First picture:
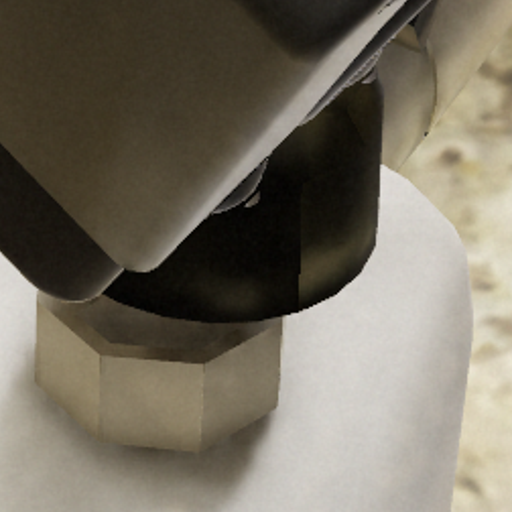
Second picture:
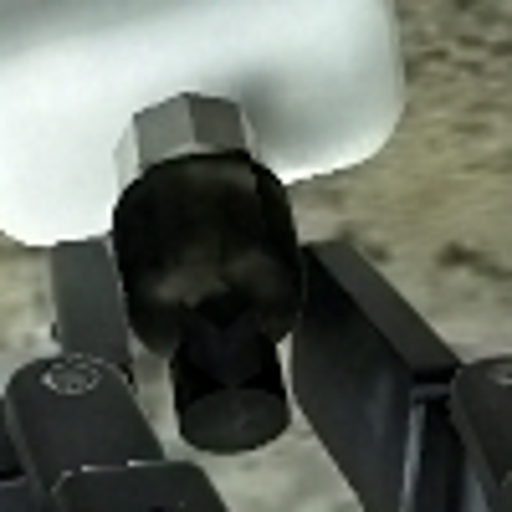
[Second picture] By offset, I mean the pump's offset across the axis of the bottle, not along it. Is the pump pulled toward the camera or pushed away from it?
pulled
